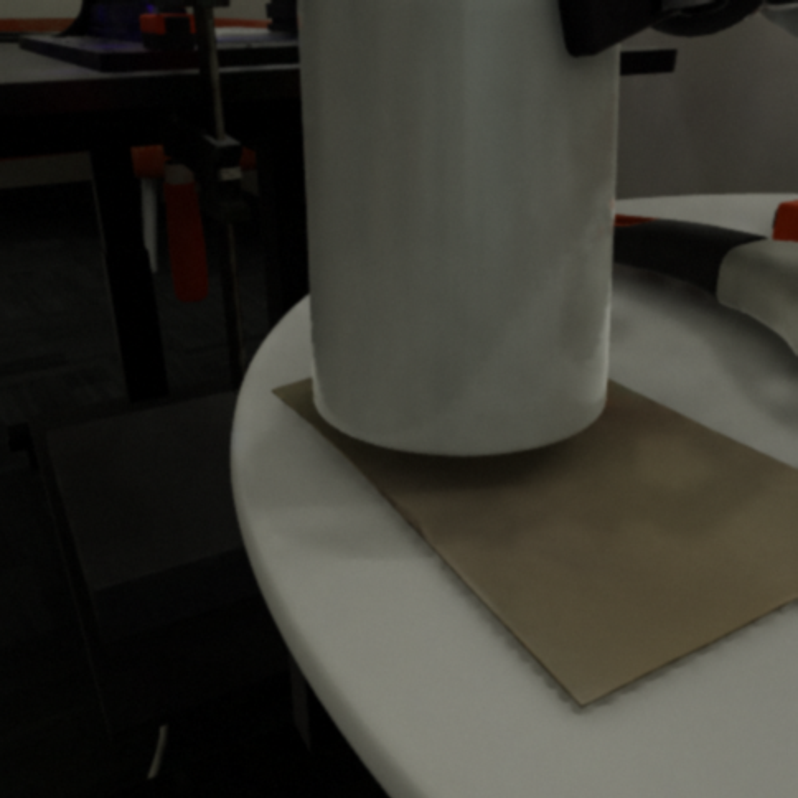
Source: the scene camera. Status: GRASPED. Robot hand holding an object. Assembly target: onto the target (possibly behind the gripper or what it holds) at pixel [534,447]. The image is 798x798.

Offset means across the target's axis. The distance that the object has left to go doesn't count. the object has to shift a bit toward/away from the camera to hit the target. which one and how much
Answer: toward, 18.7 mm
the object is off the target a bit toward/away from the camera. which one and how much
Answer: away, 18.7 mm
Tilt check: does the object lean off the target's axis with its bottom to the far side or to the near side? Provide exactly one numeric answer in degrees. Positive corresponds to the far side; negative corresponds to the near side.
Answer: -3
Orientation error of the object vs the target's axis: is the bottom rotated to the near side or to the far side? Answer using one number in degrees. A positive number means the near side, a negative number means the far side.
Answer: 3
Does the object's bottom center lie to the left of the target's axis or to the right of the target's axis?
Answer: left
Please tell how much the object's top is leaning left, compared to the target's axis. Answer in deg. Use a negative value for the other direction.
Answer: 2
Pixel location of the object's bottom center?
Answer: (456, 394)
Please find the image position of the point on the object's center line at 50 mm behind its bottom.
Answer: (457, 236)
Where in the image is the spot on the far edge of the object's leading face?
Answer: (464, 346)
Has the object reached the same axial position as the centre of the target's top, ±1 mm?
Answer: no
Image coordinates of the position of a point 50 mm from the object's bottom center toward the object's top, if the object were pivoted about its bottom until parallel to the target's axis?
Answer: (461, 238)
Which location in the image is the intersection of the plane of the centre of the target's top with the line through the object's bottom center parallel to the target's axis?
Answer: (455, 414)
